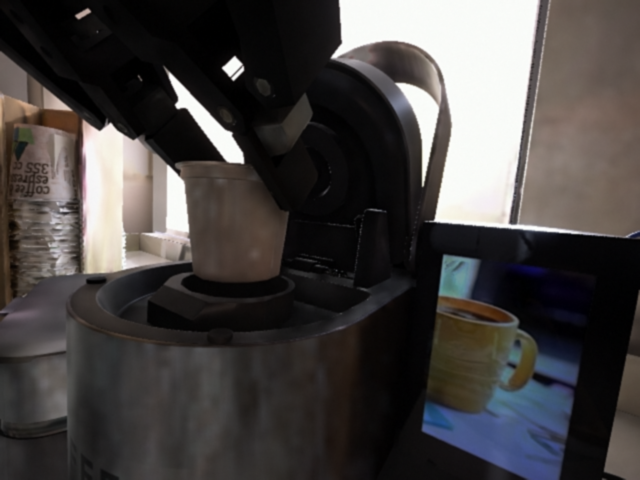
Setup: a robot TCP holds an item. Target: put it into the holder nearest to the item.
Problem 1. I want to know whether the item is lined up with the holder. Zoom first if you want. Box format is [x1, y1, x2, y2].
[130, 120, 360, 350]
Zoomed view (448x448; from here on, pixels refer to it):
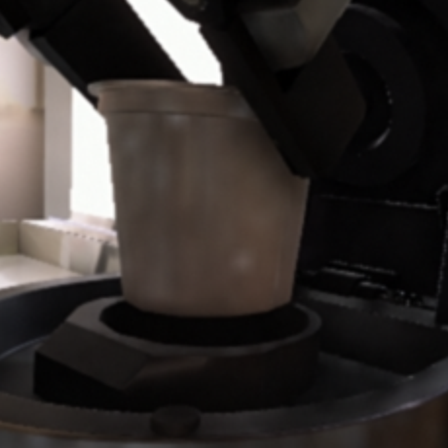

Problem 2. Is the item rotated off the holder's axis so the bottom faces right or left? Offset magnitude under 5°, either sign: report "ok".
ok

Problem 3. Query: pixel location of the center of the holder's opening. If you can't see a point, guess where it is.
[209, 316]

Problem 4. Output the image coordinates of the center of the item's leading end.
[210, 298]

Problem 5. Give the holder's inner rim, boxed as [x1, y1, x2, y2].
[99, 294, 310, 347]

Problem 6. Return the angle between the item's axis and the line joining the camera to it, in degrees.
77.5

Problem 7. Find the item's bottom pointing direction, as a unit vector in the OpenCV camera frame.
[-0.06, 0.99, 0.10]

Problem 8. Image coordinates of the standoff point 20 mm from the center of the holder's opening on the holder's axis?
[213, 229]

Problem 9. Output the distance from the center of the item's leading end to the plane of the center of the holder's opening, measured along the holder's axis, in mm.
4.1

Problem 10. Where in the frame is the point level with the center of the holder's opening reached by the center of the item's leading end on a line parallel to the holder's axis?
[210, 315]

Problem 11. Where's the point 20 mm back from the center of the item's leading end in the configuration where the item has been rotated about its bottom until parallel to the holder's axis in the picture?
[214, 210]
